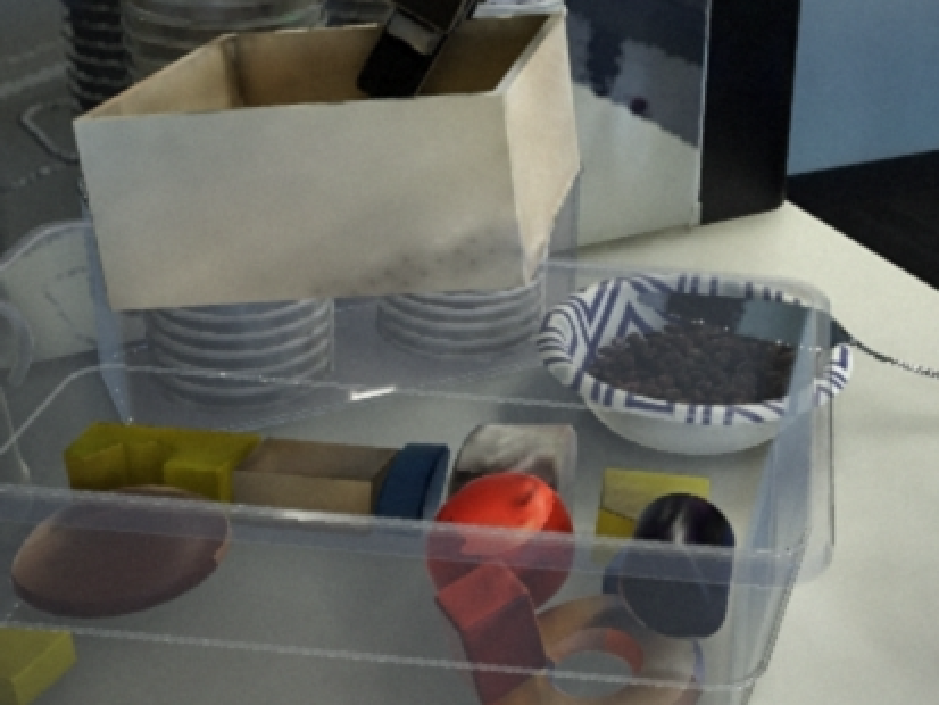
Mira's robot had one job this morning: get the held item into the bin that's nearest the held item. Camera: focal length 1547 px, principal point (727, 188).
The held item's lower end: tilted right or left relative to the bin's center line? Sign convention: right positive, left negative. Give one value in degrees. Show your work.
Lower end at (370, 230)
50 mm back along its center line: (350, 91)
If it were straight, that would be at (367, 94)
The difference has a component of 17.4 px left
At about 3.03 px/mm, that's 17.4 / 3.03 = 5.7 mm
Its back end leans asin(5.7 / 50) = 7° that way, so its lower end points right
Answer: +7
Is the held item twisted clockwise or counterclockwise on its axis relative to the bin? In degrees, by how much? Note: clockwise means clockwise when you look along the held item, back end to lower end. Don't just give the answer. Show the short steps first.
Across its lower end, its midline runs from (186, 241) to (557, 218)
Matched to the bin, that would run from (188, 239) to (556, 220)
So it's rolled about 1° counterclockwise
Answer: 1° counterclockwise
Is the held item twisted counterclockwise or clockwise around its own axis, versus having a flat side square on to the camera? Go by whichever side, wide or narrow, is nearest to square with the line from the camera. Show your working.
Across its lower end, its midline runs from (186, 241) to (557, 218)
Square to the camera, that would run from (174, 259) to (556, 202)
So it's rolled about 17° clockwise
Answer: clockwise
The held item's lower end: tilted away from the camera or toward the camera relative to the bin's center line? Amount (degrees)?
7° toward
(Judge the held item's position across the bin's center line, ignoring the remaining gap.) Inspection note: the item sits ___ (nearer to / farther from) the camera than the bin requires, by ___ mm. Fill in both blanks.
Farther from, 2.7 mm
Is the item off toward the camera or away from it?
away
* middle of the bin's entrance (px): (371, 360)
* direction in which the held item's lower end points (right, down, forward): [0.07, 0.95, 0.29]
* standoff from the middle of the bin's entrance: 50.3 mm
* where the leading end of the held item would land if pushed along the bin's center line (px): (373, 357)
